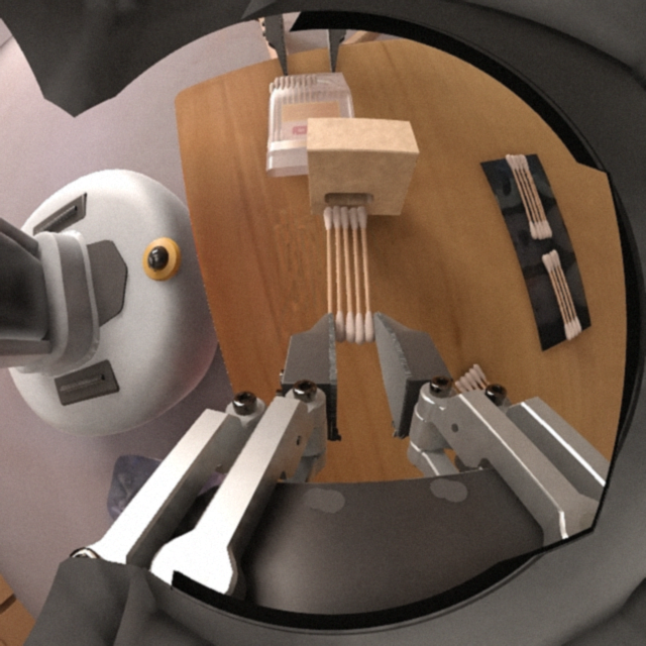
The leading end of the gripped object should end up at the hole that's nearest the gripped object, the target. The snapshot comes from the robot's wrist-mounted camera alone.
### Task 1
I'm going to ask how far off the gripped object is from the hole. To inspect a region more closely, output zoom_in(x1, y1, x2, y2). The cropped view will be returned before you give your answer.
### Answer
zoom_in(230, 170, 460, 400)
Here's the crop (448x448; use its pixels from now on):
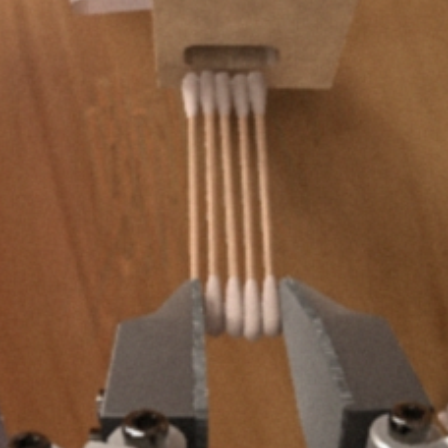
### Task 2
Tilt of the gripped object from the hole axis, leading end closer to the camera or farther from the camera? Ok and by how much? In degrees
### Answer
1° closer
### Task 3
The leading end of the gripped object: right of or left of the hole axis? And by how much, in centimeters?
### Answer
0.20 cm left
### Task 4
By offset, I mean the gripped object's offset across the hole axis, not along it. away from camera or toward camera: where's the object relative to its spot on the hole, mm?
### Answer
away from camera, 5.0 mm
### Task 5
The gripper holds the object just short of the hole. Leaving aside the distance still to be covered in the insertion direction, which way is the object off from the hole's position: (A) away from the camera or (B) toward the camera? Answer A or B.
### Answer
A
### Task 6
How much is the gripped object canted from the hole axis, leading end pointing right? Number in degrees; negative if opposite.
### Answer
1
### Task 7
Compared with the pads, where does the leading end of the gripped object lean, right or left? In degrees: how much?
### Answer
0°
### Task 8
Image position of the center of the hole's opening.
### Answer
[231, 57]
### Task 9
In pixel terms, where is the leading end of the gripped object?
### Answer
[224, 72]
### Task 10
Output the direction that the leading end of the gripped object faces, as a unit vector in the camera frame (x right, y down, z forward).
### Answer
[-0.01, -0.96, 0.30]
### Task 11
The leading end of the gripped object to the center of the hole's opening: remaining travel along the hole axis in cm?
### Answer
0.10 cm
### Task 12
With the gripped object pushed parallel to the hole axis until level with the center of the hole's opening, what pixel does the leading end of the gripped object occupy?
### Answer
[224, 70]
